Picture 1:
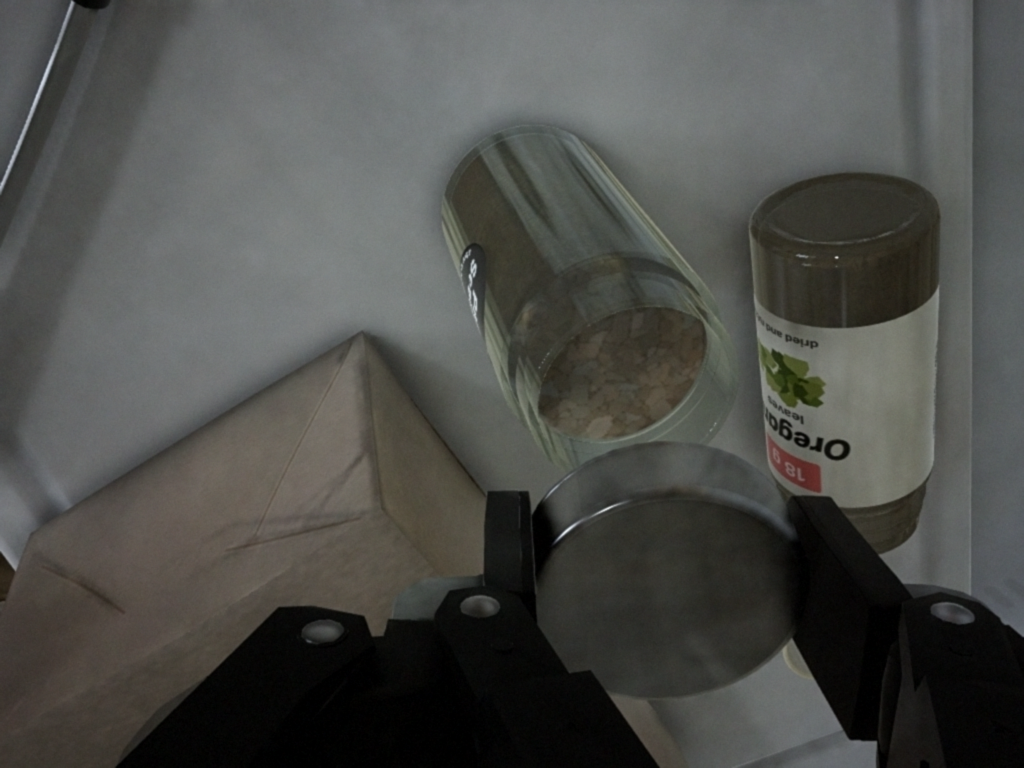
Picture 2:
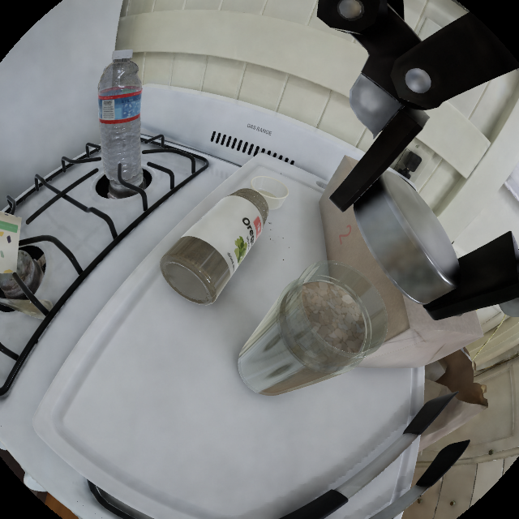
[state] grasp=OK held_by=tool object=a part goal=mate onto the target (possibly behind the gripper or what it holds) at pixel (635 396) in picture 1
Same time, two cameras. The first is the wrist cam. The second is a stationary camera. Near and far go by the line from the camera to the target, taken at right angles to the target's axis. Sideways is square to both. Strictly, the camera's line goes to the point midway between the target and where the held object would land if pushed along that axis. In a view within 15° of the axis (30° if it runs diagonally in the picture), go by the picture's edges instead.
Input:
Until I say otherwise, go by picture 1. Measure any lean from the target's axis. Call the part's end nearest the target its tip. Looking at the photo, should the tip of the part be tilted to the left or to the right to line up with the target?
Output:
To the left.

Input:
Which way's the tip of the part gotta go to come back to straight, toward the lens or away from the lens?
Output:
Toward

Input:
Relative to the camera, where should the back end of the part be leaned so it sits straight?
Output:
Away from the camera

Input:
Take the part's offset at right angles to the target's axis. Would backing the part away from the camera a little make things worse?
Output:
Yes

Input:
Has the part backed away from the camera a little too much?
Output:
Yes

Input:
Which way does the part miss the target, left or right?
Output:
left
